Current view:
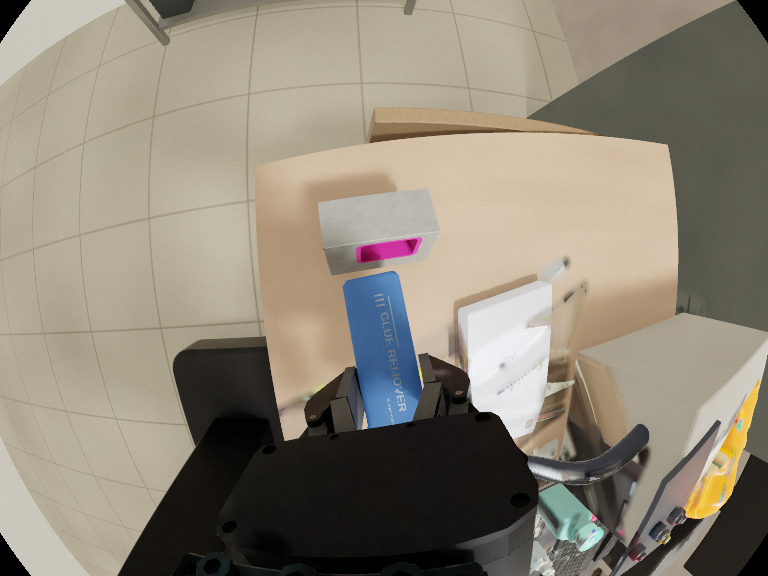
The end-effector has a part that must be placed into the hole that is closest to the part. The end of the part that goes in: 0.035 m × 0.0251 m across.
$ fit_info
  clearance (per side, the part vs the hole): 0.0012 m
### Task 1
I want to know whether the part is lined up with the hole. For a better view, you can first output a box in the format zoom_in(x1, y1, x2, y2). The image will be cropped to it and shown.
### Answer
zoom_in(190, 220, 500, 530)
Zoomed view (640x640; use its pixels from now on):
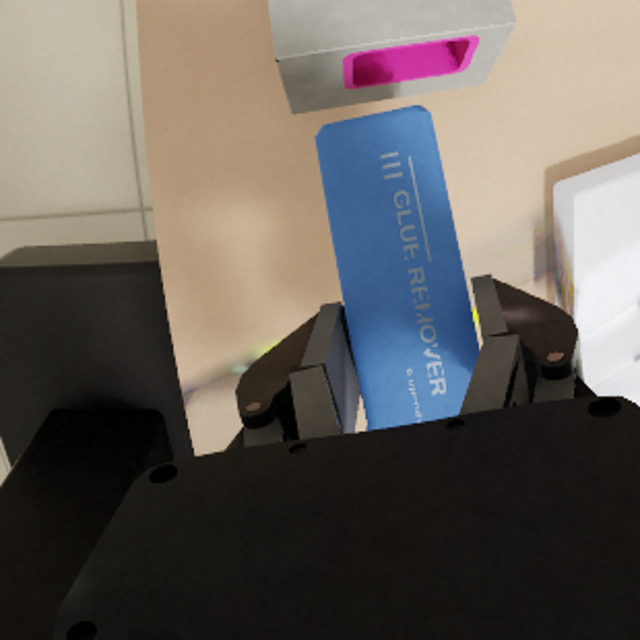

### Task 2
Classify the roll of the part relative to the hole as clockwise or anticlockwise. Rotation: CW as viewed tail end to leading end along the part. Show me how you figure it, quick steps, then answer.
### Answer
Across its leading end, its midline runs from (323, 134) to (427, 112)
Matched to the hole, that would run from (321, 132) to (427, 115)
So it's rolled about 10° anticlockwise
=> Anticlockwise

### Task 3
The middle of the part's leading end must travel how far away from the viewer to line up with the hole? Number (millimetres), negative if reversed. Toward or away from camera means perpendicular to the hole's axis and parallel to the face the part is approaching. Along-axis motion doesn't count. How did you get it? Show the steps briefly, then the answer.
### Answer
Leading end at (375, 123), hole at (409, 63)
Gap along the axis ≈ 19.2 mm
Pushed straight in, it lands at (364, 66)
Its miss has a component of 6.1 px toward the viewer
Scale that way ≈ 1.15 px/mm
Offset = 6.1 / 1.15 = 5.3 mm
=> 5.3

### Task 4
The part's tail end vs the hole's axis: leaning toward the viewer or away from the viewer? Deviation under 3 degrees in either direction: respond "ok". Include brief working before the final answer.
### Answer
If it were straight, the part would be seen about 73° from end-on
It's seen about 74° from end-on
Its tail end leans 74 - 73 = 1° away from the viewer, so its leading end points toward the viewer
=> ok

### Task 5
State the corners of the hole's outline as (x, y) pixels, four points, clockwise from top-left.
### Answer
(352, 55), (472, 38), (458, 70), (352, 87)

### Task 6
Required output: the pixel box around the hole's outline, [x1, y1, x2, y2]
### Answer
[352, 38, 472, 87]

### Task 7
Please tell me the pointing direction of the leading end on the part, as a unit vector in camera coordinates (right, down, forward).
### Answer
[-0.19, -0.95, 0.24]

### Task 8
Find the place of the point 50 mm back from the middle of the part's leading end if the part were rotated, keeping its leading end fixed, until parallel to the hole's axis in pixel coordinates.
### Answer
(405, 285)
